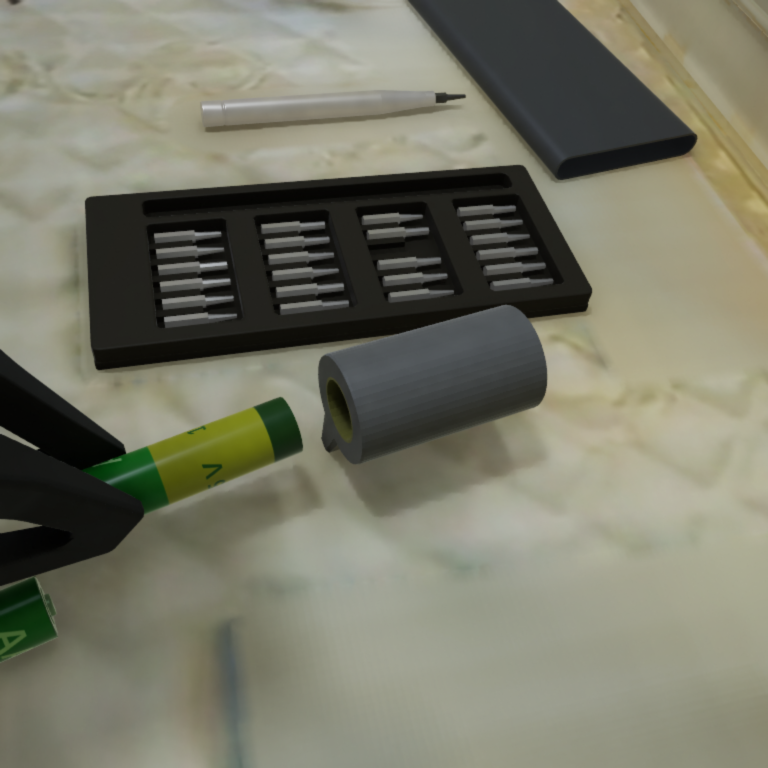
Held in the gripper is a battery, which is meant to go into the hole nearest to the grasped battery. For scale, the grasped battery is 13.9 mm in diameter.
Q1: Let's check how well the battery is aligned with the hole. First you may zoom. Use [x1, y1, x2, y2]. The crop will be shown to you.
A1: [20, 250, 430, 660]
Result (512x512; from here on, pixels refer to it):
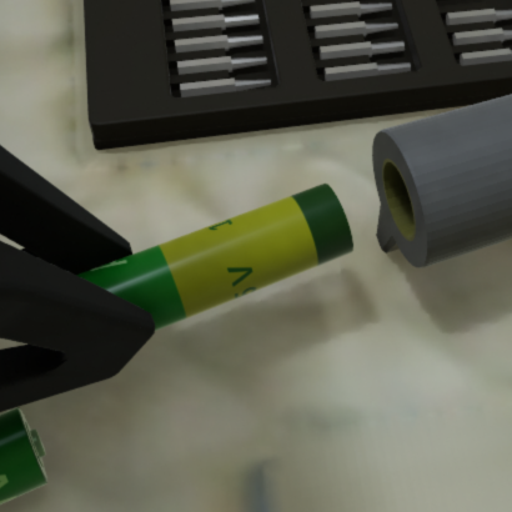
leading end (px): [339, 217]
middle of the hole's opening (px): [398, 199]
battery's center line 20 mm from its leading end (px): [238, 256]
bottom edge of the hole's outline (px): [409, 238]
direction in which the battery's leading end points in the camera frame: [0.88, -0.34, 0.34]
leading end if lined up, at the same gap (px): [342, 216]
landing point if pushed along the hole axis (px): [395, 200]
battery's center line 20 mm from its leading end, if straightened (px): [235, 248]

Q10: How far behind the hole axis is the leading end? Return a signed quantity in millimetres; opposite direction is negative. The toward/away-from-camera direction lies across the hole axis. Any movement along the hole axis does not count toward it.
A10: 2.3

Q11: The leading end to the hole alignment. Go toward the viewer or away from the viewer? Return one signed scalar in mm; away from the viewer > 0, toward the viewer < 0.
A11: -2.3

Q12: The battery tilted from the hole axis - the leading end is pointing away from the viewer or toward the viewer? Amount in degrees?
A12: 0 deg

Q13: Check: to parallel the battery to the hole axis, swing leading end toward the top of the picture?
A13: no

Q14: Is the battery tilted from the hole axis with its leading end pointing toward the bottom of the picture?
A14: no
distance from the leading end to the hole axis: 2.3 mm
